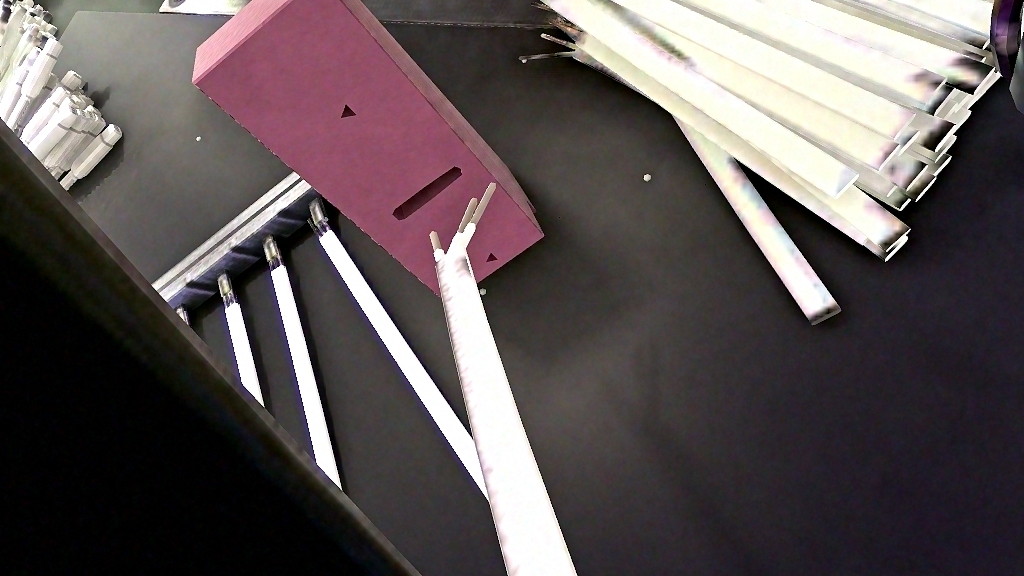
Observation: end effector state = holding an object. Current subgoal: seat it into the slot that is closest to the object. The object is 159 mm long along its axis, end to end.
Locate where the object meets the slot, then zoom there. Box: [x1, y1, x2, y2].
[260, 0, 770, 510]
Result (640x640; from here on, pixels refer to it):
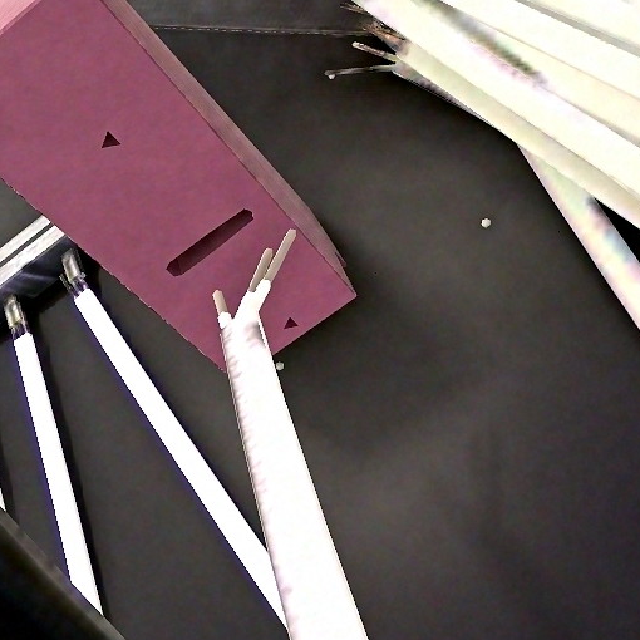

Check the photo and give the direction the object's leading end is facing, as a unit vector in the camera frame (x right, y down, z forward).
[-0.21, -0.45, 0.87]

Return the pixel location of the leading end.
(254, 263)

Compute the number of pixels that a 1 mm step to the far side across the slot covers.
3.4

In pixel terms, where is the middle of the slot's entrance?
(210, 242)

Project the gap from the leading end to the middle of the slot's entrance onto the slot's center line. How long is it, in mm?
25 mm

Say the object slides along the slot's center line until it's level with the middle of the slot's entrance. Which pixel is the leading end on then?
(232, 205)

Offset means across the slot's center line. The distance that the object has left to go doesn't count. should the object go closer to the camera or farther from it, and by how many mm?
farther from the camera, 8 mm

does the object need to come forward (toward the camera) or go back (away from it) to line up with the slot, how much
back, 8 mm

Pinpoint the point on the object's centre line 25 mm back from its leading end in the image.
(273, 309)

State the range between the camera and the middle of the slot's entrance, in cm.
21.7 cm

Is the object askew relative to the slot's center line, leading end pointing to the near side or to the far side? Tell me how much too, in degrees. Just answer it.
14 degrees to the far side

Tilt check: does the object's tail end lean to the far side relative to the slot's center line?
no
